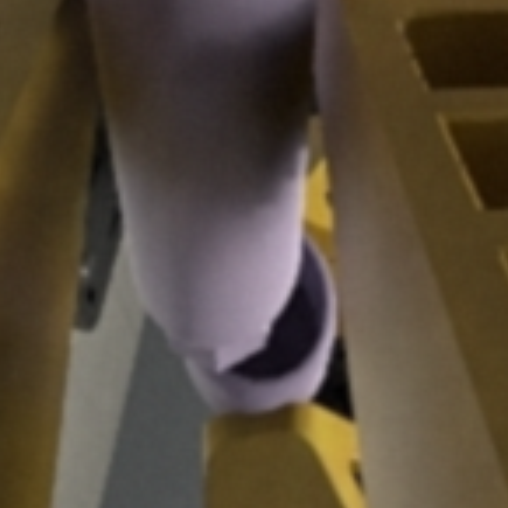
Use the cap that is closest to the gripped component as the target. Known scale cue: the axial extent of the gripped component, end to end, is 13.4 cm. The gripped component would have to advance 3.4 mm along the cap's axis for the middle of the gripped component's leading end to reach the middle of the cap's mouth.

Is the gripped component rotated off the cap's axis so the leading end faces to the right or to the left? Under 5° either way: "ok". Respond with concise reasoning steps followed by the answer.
Leading end at (217, 291)
50 mm back along its center line: (208, 89)
If it were straight, that would be at (233, 86)
The difference has a component of 24.6 px to the left
At about 9.59 px/mm, that's 24.6 / 9.59 = 2.6 mm
Its back end leans asin(2.6 / 50) = 3° that way, so its leading end points to the right
Final answer: ok
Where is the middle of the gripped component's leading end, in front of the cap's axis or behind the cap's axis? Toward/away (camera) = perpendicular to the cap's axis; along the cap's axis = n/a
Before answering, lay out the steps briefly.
Leading end at (217, 291), cap at (259, 295)
Gap along the axis ≈ 3.4 mm
Pushed straight in, it lands at (216, 302)
Its miss has a component of 14.9 px toward the viewer
Scale that way ≈ 8.76 px/mm
Offset = 14.9 / 8.76 = 1.7 mm
Final answer: In front
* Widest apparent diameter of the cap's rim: 161 px
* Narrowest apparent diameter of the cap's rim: 132 px
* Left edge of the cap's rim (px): (194, 283)
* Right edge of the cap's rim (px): (326, 307)
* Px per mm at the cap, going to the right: 7.3
